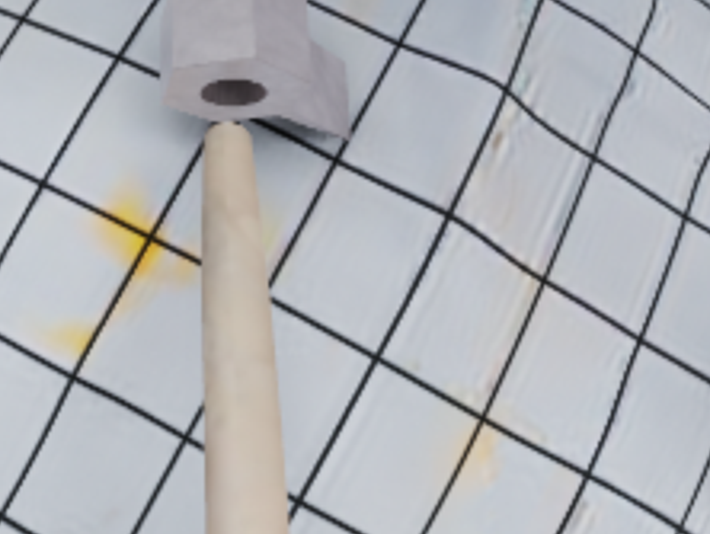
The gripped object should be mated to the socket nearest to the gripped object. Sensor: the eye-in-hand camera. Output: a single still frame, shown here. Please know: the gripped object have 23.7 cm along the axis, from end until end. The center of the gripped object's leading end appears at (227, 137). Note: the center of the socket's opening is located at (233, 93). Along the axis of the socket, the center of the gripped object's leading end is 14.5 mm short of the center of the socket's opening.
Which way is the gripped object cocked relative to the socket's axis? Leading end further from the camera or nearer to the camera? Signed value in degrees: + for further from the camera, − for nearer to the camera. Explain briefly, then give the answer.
If it were straight, the gripped object would be seen about 68° from end-on
It's seen about 40° from end-on
Its tail end leans 68 - 40 = 28° nearer to the camera, so its leading end points further from the camera
Answer: 28
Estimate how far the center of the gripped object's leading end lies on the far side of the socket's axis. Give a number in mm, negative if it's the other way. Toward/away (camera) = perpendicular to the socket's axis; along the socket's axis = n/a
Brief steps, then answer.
Leading end at (227, 137), socket at (233, 93)
Gap along the axis ≈ 14.5 mm
Pushed straight in, it lands at (226, 86)
Its miss has a component of 6.7 px nearer to the camera
Scale that way ≈ 1.64 px/mm
Offset = 6.7 / 1.64 = 4.1 mm
Answer: -4.1
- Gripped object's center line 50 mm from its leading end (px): (233, 292)
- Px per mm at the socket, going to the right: 3.9
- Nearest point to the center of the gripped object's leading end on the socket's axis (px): (234, 143)
